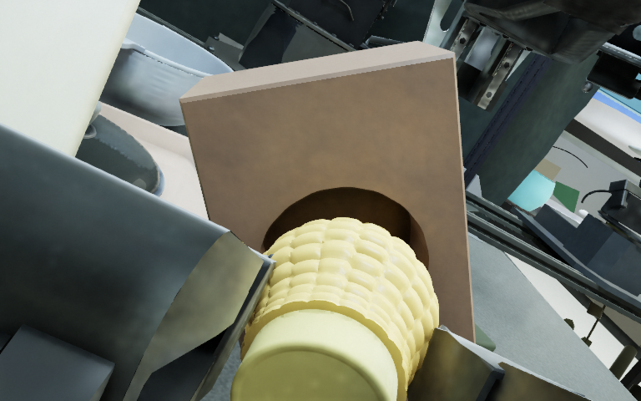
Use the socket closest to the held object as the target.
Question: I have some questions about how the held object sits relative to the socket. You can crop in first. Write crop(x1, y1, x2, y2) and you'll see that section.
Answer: crop(180, 60, 520, 400)
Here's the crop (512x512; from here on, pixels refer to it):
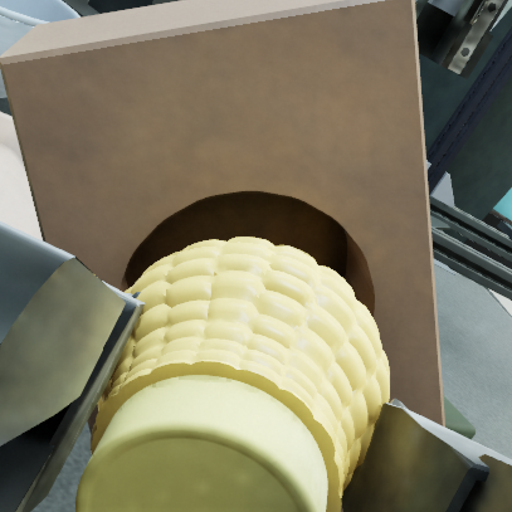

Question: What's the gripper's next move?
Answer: Tilt the held object's back end 13 deg right and 3 deg to the far side, pivoting on its leading end. Move the held object 1 mm right. Then guide it straight in.
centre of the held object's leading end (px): (247, 358)
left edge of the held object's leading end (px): (120, 366)
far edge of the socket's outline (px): (265, 423)
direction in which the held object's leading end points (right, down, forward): [0.19, -0.33, 0.93]
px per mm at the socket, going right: 6.3
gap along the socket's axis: 14 mm
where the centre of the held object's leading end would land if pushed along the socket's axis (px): (239, 314)
